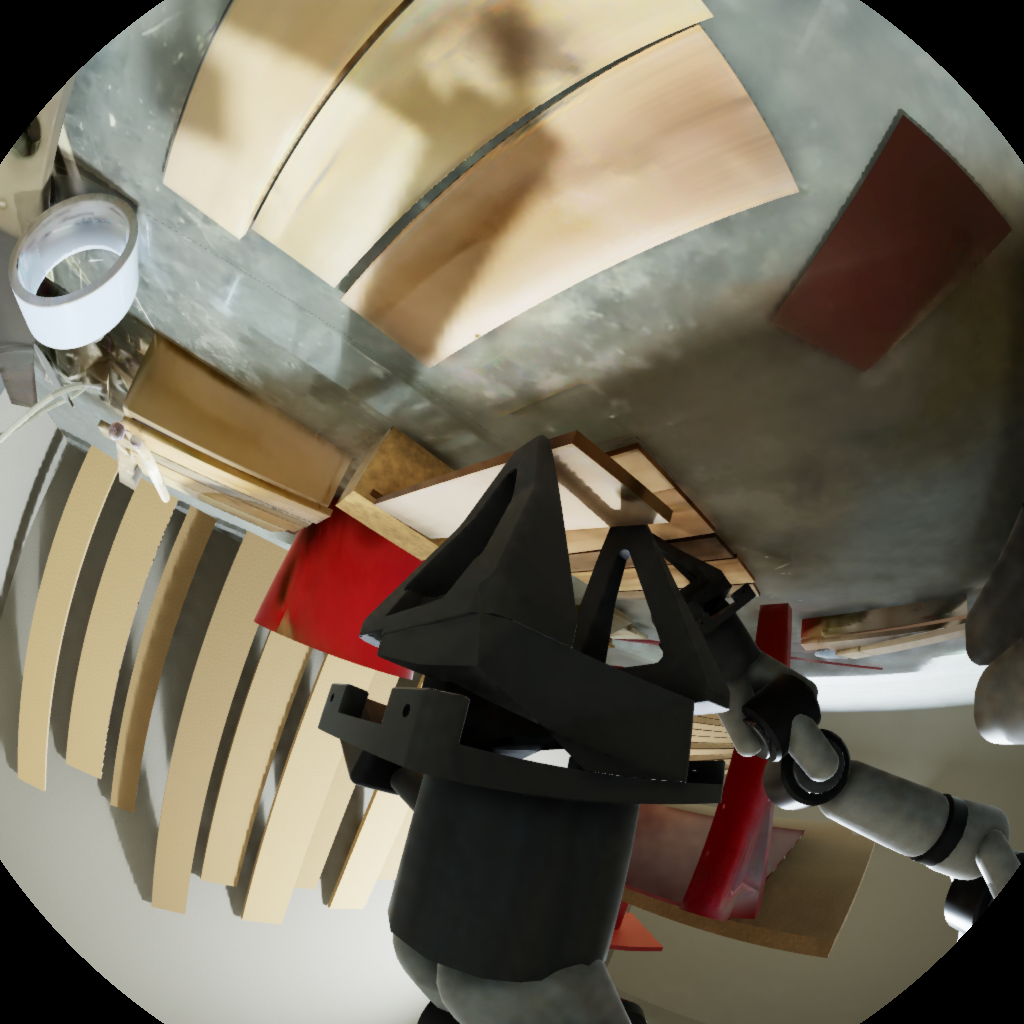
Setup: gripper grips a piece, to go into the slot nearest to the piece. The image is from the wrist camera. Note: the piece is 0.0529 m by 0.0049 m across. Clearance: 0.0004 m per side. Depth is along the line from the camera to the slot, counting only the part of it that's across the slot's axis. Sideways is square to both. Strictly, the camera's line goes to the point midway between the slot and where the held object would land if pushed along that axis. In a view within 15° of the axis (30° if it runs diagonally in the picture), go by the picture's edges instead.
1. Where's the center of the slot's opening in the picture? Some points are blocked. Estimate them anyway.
(399, 510)
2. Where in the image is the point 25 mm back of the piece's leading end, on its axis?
(414, 517)
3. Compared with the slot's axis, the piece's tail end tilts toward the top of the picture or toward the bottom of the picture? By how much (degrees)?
3.7° down
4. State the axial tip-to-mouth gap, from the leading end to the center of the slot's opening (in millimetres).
0.5
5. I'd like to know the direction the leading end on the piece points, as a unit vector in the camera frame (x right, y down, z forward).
[-0.54, 0.07, 0.84]
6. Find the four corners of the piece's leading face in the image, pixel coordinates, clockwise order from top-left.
(376, 498), (433, 533), (430, 538), (373, 504)
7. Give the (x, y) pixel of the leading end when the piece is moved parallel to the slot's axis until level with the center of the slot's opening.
(403, 519)
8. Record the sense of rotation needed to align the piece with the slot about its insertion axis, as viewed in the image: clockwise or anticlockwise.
clockwise
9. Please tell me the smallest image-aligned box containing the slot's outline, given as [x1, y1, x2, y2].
[369, 488, 428, 532]
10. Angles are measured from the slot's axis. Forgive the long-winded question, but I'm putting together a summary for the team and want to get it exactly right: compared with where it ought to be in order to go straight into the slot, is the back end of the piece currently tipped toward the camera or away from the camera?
Toward
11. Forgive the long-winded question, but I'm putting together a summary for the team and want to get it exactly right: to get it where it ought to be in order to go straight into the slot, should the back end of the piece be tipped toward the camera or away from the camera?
Away
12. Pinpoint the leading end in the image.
(403, 519)
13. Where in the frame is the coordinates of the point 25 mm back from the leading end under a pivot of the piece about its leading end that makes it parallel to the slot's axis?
(417, 513)
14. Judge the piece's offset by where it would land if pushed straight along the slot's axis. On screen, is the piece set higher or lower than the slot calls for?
lower
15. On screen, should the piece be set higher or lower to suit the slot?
higher
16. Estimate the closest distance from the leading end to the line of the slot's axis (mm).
7.2
